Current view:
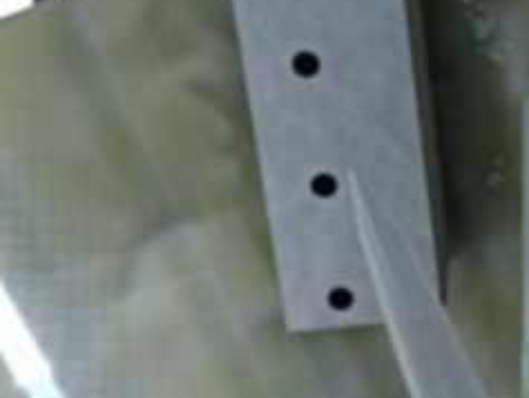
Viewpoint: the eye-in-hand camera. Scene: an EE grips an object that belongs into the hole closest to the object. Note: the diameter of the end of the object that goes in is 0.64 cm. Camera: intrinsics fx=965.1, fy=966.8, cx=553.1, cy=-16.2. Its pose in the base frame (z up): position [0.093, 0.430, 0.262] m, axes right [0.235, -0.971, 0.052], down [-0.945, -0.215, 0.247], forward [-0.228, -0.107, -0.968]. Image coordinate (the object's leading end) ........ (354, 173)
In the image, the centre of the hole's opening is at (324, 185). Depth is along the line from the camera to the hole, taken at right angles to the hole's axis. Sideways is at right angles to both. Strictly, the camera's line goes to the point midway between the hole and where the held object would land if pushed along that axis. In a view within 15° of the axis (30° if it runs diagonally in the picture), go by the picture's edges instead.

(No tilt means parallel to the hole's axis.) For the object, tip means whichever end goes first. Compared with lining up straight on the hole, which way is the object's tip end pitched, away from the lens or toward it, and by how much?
Away from the lens, 10°
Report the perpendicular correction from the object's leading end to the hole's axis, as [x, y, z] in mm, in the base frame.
[-5.2, 7.0, 0.0]
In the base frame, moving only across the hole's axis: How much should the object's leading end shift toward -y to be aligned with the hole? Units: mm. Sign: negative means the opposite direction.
-7.0
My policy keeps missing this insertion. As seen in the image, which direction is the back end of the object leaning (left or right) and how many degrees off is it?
Right, 14 degrees
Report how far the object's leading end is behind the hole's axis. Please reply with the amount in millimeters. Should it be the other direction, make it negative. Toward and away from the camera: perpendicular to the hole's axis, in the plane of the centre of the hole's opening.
-6.1
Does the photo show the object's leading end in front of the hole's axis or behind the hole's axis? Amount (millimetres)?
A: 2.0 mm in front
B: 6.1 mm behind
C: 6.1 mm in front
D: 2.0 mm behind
C
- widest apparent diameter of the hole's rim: 28 px
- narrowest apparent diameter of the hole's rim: 25 px
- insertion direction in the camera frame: [-0.05, -0.25, 0.97]
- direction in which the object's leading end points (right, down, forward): [-0.34, -0.17, 0.92]
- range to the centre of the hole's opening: 26.2 cm
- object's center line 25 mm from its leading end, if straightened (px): (338, 220)
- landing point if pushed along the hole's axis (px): (354, 172)
